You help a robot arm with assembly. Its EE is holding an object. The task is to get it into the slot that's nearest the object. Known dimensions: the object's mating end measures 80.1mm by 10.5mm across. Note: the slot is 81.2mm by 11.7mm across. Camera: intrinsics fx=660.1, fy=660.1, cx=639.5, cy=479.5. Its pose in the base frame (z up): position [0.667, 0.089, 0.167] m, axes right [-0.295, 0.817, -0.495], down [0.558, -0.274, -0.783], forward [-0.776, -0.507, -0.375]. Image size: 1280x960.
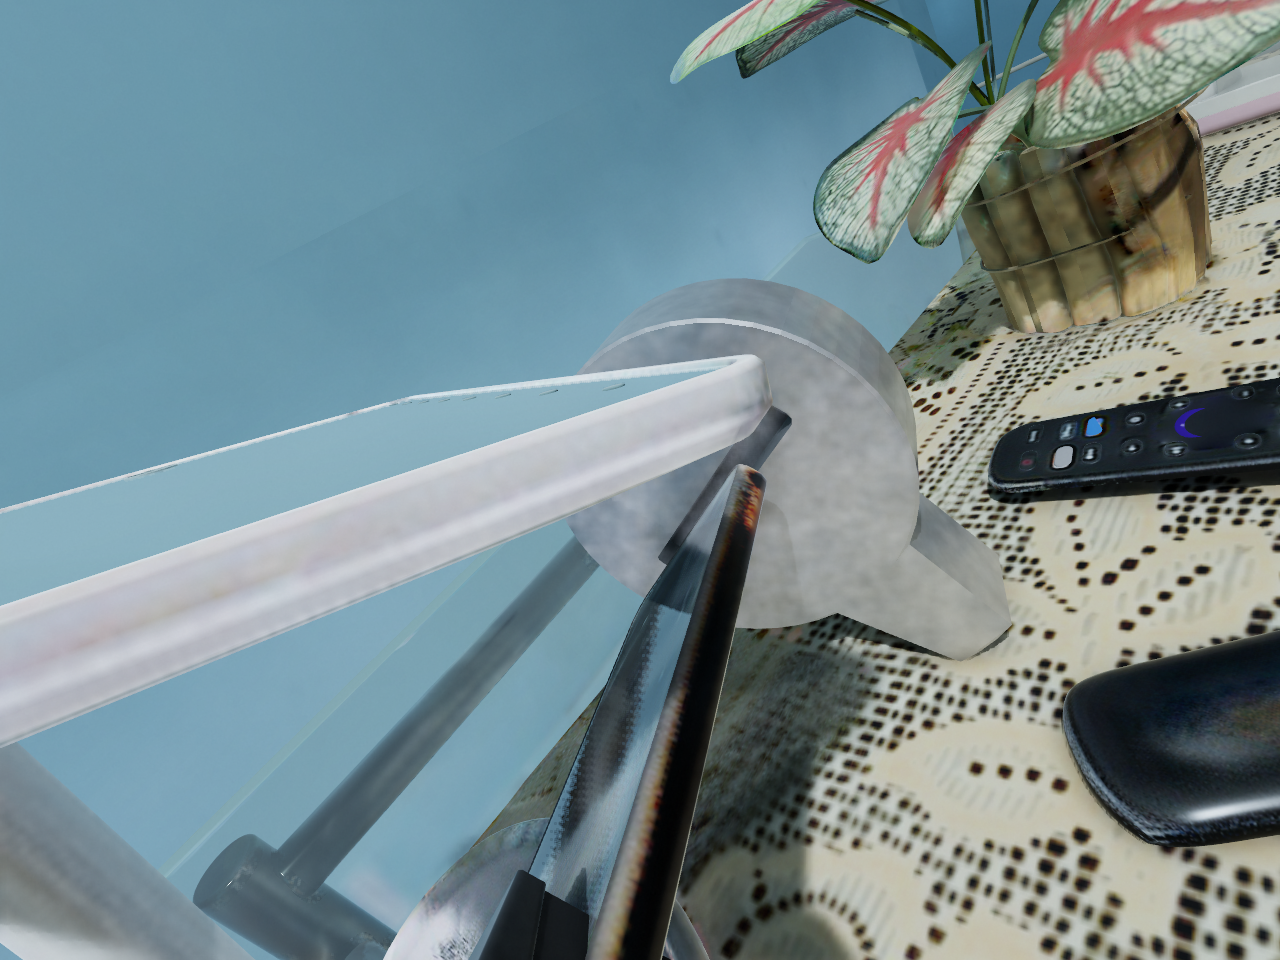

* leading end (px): (697, 544)
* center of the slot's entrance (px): (718, 496)
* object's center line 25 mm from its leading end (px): (681, 591)
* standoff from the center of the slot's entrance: 13.9 mm
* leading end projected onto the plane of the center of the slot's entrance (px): (706, 519)

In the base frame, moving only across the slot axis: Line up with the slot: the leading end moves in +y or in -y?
+y

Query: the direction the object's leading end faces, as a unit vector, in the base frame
[-1.00, -0.06, -0.05]

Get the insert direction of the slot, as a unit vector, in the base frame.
[-1.00, 0.00, 0.00]

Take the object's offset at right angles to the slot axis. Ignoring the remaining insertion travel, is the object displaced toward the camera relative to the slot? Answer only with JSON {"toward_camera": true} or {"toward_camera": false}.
{"toward_camera": false}

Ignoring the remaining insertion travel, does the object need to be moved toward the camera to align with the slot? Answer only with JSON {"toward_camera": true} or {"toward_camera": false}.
{"toward_camera": true}

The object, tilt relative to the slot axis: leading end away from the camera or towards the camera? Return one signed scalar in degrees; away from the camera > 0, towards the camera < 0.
+4

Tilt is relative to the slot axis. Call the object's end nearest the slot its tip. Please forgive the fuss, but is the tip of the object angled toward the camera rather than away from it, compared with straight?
No

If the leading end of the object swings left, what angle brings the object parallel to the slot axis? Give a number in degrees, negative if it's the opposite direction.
0

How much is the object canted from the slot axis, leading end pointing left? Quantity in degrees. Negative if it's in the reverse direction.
0

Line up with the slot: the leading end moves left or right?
right

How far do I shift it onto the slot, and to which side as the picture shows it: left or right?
1.2 mm to the right
